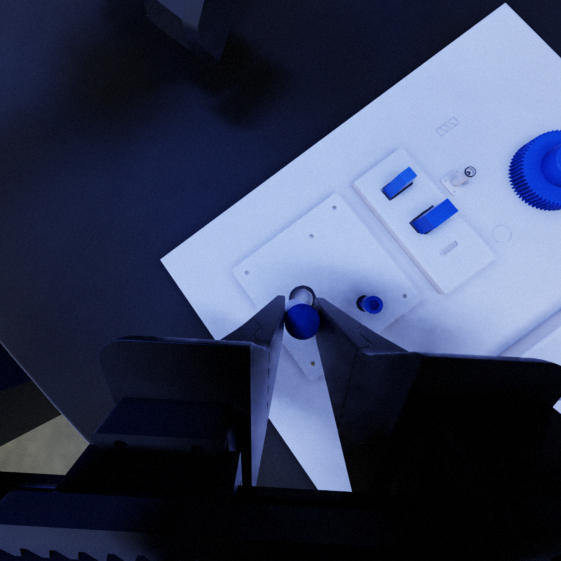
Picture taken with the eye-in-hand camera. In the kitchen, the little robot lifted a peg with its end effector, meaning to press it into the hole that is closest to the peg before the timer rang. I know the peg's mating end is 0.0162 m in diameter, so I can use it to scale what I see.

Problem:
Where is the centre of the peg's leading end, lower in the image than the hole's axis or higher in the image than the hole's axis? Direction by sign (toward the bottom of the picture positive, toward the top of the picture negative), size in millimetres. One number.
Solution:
+7.2

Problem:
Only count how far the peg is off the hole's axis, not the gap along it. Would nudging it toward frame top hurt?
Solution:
No

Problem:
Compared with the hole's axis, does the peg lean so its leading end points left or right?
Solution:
Left
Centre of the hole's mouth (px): [302, 299]
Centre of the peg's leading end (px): [294, 310]
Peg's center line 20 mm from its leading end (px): [297, 314]
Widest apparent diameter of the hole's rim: 21 px
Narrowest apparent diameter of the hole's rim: 21 px
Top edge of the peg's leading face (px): [294, 298]
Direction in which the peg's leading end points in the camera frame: [0.00, 0.05, 1.00]
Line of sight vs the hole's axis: 3°

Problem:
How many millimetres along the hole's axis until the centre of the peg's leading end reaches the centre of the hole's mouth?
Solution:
Unclear from nearly end-on: roughly 12 to 30 mm. A look from the side would help.
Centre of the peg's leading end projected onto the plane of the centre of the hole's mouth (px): [294, 308]
